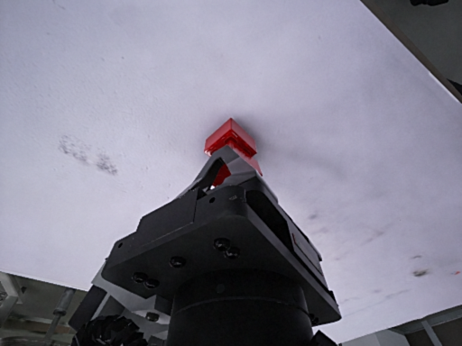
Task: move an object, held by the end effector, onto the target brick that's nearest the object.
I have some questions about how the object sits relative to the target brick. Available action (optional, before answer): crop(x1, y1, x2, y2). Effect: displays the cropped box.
crop(180, 110, 290, 220)
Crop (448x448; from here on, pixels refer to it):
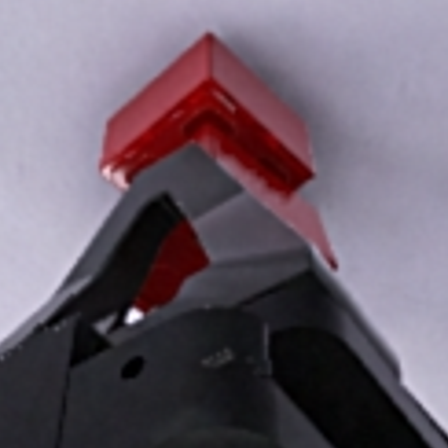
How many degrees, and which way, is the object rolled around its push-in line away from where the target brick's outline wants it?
3° counterclockwise.
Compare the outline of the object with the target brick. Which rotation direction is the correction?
Clockwise
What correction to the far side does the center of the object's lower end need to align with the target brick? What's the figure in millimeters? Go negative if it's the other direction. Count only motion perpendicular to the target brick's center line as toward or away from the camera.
-6.7
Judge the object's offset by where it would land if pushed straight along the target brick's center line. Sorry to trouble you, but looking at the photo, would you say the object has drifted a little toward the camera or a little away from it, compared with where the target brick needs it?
away
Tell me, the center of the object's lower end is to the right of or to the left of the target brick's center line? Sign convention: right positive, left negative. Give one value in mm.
+0.6
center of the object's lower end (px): (210, 220)
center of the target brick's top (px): (207, 179)
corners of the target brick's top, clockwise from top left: (104, 177), (209, 88), (309, 180), (205, 258)
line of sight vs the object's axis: 34°
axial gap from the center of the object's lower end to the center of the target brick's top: 4.6 mm
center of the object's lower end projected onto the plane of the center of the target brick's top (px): (210, 206)
